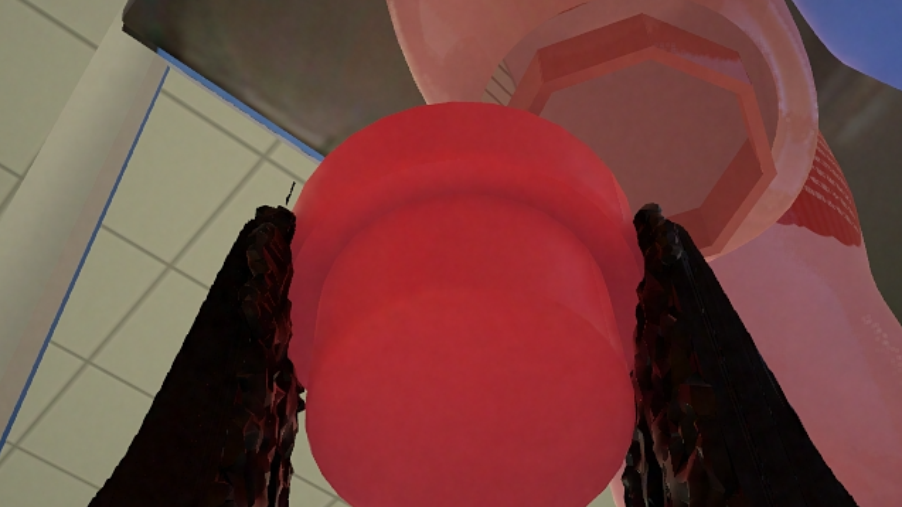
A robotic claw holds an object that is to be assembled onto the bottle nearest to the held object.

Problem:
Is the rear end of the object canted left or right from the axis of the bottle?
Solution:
right

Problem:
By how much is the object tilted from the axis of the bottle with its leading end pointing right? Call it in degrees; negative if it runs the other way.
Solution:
-2

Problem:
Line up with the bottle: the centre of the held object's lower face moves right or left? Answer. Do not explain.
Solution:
right

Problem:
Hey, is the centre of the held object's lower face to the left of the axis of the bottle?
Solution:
yes

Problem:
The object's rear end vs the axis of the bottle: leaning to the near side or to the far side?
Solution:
near side

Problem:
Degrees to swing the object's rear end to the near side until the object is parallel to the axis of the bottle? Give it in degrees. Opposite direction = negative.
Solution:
-6

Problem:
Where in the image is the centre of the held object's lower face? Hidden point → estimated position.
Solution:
[460, 263]

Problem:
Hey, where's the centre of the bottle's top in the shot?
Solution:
[635, 171]

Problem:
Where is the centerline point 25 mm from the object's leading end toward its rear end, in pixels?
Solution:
[468, 415]

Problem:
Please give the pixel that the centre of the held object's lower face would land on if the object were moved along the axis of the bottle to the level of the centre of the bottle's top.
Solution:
[457, 195]
